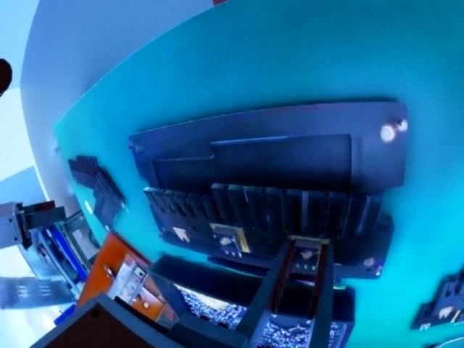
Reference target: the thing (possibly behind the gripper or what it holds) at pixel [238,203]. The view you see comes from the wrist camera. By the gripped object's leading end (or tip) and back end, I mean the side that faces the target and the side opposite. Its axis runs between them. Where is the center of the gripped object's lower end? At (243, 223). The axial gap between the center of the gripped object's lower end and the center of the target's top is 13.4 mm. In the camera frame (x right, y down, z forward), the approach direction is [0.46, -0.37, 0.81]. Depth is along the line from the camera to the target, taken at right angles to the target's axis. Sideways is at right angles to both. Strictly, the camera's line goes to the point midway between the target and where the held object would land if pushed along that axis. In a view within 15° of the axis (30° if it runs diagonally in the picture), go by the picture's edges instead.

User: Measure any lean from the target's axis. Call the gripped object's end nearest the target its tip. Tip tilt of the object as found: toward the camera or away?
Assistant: As found, the tip is tilted 10° toward the camera.

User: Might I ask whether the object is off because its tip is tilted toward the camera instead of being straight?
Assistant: Yes

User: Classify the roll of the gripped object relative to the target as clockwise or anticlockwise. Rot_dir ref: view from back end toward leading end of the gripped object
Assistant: Clockwise

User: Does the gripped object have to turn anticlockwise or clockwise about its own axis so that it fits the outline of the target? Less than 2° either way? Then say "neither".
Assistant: Anticlockwise

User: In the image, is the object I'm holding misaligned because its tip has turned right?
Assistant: No

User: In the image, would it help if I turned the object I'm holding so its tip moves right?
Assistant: Yes
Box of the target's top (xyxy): [127, 101, 407, 279]
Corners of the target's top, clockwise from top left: (127, 135), (407, 101), (378, 279), (163, 241)
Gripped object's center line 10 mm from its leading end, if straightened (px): (236, 232)
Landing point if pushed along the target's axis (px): (251, 212)
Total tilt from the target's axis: 15°
